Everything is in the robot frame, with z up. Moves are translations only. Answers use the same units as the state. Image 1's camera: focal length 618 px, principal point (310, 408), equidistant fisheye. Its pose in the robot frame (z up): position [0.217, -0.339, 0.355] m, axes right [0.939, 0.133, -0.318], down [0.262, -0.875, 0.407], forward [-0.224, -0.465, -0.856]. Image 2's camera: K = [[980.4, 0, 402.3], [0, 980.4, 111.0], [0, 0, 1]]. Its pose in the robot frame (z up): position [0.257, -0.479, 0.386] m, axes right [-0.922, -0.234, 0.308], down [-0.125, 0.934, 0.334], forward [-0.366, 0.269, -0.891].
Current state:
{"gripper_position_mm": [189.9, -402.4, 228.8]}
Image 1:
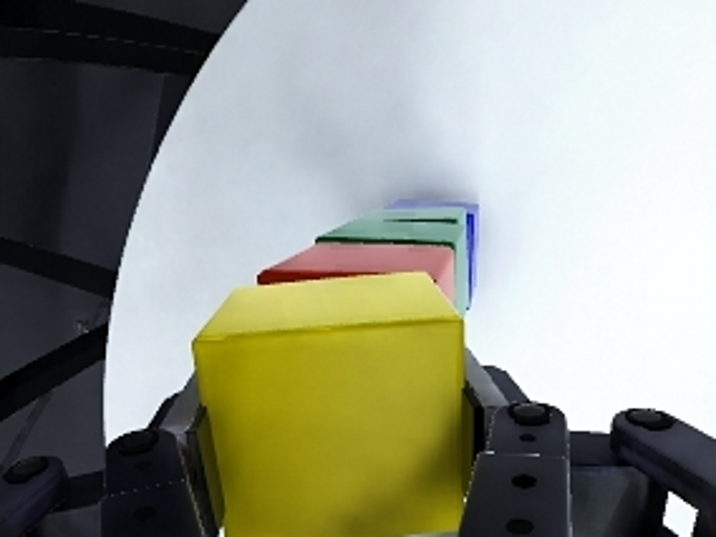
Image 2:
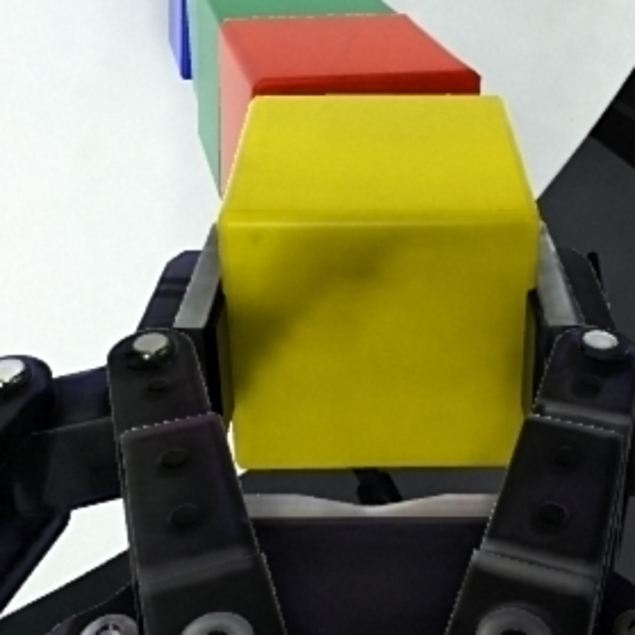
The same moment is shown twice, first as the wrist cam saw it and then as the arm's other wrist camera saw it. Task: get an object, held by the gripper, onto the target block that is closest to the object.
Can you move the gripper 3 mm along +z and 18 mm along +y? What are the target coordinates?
[189.9, -384.4, 231.8]
